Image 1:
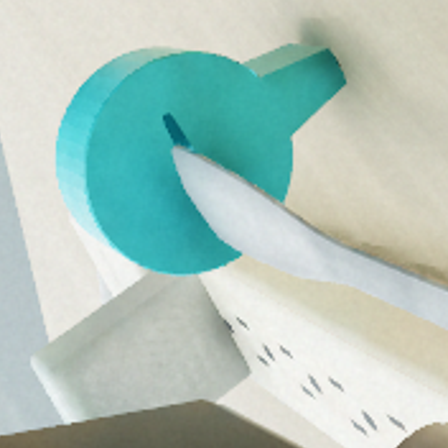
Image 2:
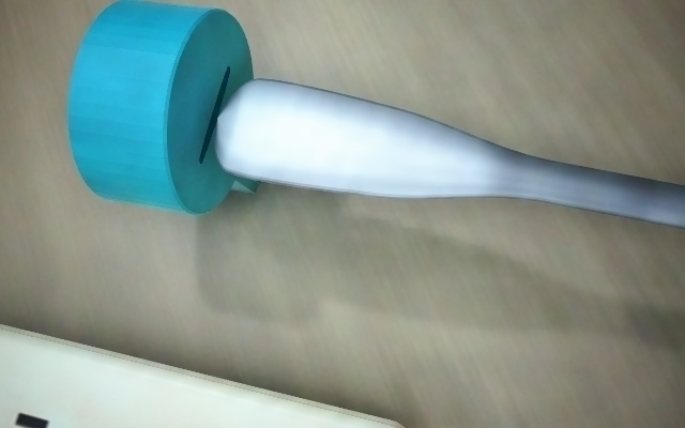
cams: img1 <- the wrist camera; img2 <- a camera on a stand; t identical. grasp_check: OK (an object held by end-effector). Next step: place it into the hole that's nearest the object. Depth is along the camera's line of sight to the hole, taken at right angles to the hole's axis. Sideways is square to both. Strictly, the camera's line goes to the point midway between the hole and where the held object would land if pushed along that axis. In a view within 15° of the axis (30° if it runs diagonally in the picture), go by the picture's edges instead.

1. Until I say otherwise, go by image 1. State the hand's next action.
Swing the object's rear end 3.8° to the near side, pivoting on its leading end. Shift the object 4.6 mm toward the top of the picture. Then slide it straight in.
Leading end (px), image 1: [188, 187]
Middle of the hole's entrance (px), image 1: [193, 163]
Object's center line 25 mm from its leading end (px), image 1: [243, 210]
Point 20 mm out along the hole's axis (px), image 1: [230, 176]
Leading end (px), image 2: [218, 119]
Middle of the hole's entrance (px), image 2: [215, 114]
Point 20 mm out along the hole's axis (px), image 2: [302, 126]
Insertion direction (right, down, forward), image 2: [-0.96, -0.16, 0.24]
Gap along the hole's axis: 3.0 mm
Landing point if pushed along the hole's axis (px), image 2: [206, 117]
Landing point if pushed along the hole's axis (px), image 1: [183, 185]
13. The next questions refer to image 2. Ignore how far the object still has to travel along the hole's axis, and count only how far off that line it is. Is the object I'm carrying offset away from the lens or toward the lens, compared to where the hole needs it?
It's offset toward the lens.
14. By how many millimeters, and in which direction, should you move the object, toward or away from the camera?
4.5 mm away from the camera
